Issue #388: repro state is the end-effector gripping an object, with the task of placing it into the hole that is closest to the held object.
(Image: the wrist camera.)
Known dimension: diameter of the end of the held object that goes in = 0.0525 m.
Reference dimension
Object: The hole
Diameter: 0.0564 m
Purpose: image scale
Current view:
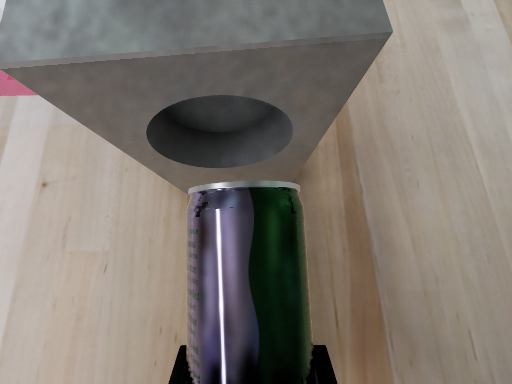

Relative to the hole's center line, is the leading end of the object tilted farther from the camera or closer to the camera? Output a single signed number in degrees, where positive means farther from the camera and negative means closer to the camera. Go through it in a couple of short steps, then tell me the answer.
If it were straight, the object would be seen about 76° from end-on
It's seen about 83° from end-on
Its tail end leans 83 - 76 = 7° farther from the camera, so its leading end points closer to the camera
=> -7

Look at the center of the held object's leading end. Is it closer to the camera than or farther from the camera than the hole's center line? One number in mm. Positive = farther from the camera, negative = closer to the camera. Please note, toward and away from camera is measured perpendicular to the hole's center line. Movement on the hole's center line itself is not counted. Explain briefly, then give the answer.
Leading end at [245, 189], hole at [224, 143]
Gap along the axis ≈ 16.4 mm
Pushed straight in, it lands at [241, 157]
Its miss has a component of 14.9 px farther from the camera
Scale that way ≈ 0.97 px/mm
Offset = 14.9 / 0.97 = 15.4 mm
=> 15.4

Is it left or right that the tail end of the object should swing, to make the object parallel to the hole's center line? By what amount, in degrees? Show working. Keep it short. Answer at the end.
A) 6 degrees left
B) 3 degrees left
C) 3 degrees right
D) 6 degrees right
Leading end at [245, 189]
50 mm back along its center line: [249, 301]
If it were straight, that would be at [256, 306]
The difference has a component of 6.6 px left
At about 2.34 px/mm, that's 6.6 / 2.34 = 2.8 mm
Its tail end leans asin(2.8 / 50) = 3° that way, so its leading end points right
=> C

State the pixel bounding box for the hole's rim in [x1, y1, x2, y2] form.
[146, 95, 293, 168]

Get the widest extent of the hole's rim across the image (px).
147 px

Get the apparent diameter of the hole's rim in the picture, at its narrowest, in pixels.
72 px

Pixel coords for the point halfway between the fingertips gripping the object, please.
[252, 348]

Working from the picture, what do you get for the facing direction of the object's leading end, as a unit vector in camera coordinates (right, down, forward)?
[-0.04, -0.99, 0.11]
